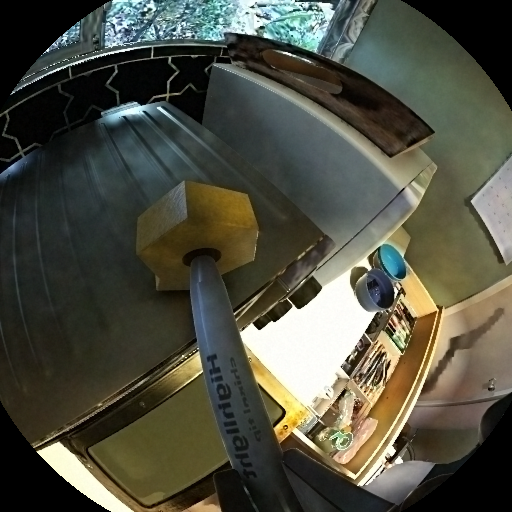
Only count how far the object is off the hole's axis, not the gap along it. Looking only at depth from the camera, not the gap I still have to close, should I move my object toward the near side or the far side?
Toward the far side.
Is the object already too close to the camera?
Yes
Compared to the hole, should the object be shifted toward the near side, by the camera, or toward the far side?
Toward the far side, 2 mm.
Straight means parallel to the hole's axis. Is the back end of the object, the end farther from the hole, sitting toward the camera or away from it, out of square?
Toward the camera
